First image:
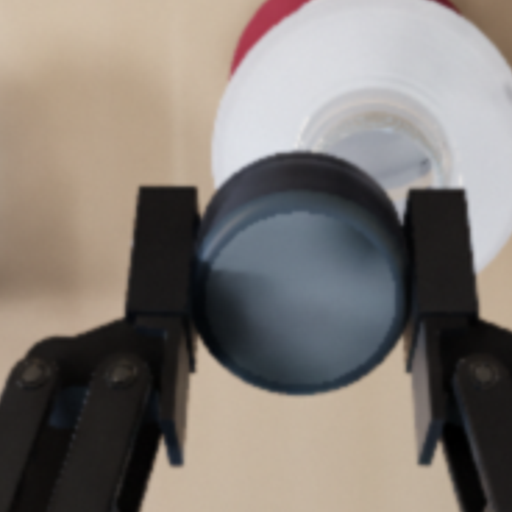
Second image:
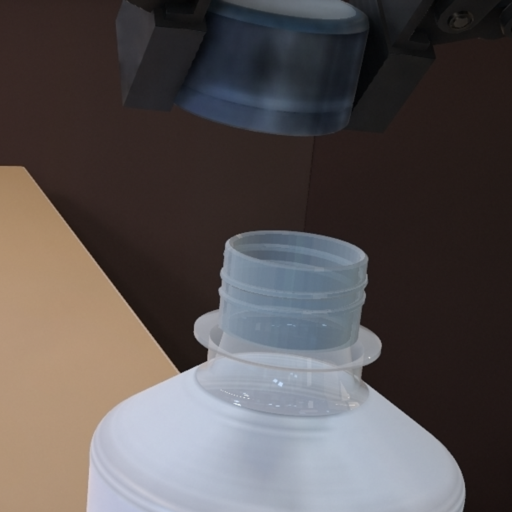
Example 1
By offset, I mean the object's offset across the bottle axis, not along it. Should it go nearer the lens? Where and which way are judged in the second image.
No

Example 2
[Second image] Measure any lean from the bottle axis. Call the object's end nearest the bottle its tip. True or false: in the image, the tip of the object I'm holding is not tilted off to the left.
False

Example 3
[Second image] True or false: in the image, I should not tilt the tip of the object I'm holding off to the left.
True

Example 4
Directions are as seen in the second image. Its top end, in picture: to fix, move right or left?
left

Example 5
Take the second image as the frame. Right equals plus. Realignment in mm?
9.5 mm

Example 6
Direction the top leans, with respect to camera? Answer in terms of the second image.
Toward the camera.

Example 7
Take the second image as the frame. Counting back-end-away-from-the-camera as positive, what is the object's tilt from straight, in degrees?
-7 degrees
